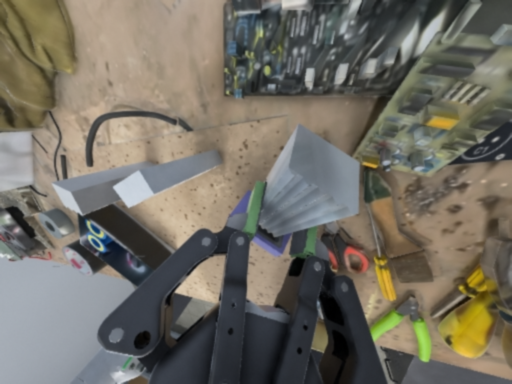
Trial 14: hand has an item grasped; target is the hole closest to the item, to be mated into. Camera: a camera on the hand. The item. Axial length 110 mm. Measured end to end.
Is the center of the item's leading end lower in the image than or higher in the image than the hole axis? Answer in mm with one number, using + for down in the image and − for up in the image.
-4

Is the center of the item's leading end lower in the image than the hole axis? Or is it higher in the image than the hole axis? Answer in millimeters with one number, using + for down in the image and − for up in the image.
-4

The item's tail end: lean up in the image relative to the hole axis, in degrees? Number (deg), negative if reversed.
-6.4
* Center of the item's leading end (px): (265, 215)
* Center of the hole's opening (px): (266, 221)
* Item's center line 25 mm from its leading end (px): (272, 210)
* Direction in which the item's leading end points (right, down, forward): [-0.19, 0.35, 0.92]

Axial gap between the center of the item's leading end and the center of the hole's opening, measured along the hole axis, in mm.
Unclear at this size: probably 0 to 15 mm. A closer look would settle it.
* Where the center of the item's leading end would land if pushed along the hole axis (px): (263, 218)
